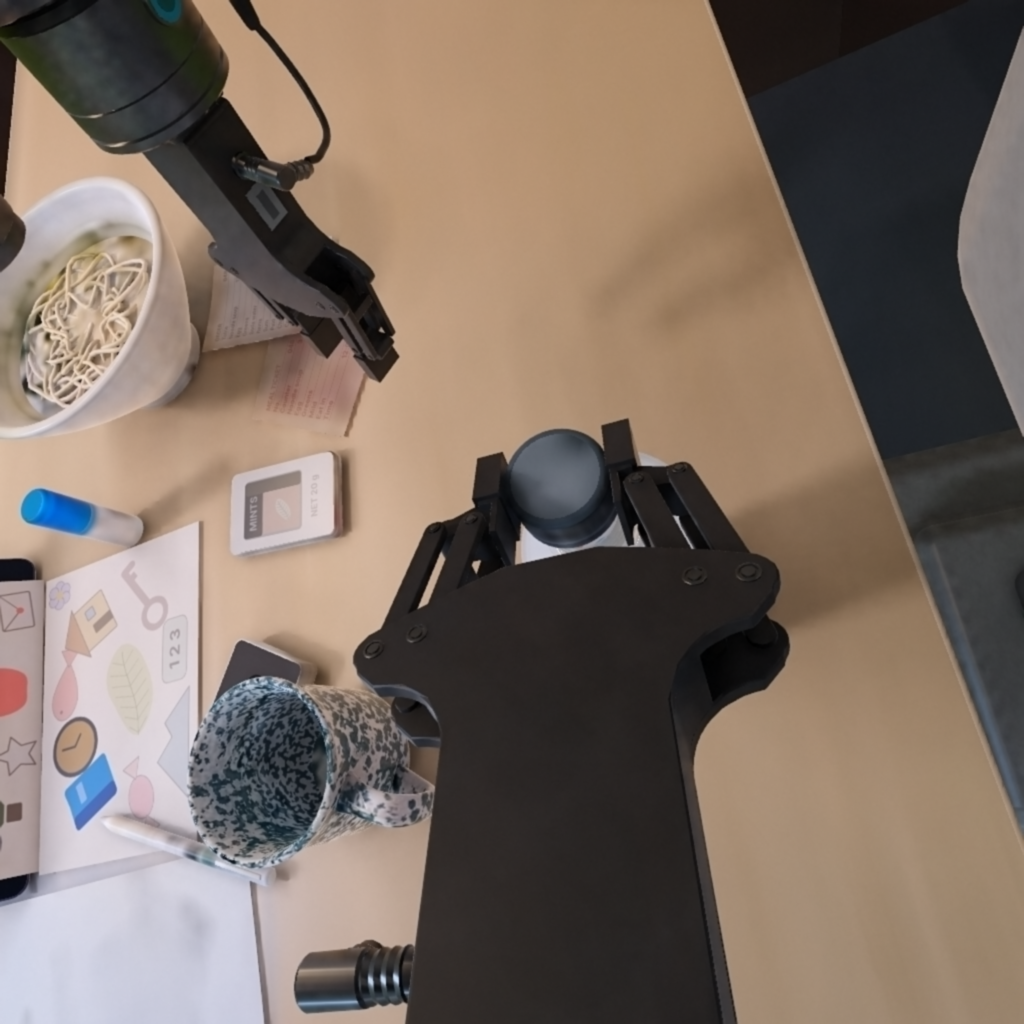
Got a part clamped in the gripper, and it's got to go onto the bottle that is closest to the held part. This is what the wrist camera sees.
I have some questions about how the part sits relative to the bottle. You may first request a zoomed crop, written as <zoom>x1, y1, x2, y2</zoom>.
<zoom>490, 440, 660, 610</zoom>
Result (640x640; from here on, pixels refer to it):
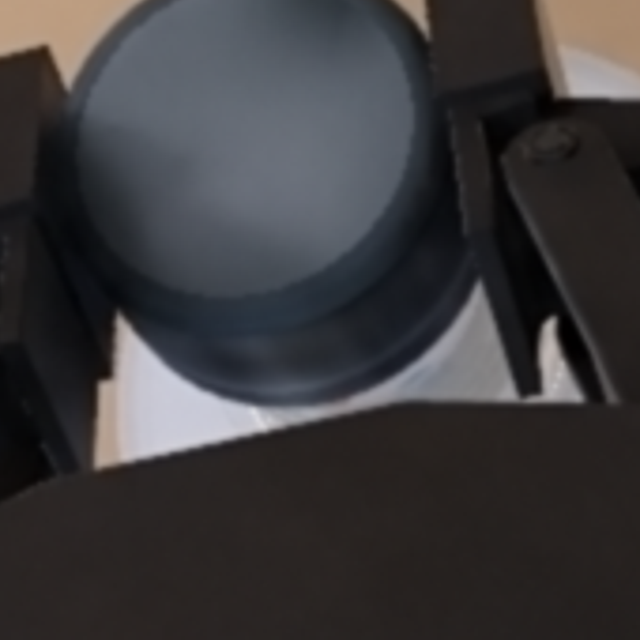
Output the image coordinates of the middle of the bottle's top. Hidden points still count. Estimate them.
(339, 270)
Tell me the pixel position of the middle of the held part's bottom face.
(299, 224)
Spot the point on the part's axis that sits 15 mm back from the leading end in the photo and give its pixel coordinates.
(251, 148)
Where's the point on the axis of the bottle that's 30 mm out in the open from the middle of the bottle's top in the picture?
(225, 162)
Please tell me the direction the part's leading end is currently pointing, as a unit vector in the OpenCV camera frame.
[0.31, 0.35, 0.88]
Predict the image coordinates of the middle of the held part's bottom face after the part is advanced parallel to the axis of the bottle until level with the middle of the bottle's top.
(324, 247)
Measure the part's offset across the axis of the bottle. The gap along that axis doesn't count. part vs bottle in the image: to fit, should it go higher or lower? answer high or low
low
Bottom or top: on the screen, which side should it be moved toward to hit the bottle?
bottom
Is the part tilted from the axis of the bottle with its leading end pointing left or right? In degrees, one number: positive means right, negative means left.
-3
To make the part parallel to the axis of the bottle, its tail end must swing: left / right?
Left
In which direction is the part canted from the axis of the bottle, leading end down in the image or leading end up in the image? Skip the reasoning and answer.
Down
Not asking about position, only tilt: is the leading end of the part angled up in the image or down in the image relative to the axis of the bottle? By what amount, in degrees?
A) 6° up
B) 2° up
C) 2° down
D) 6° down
D
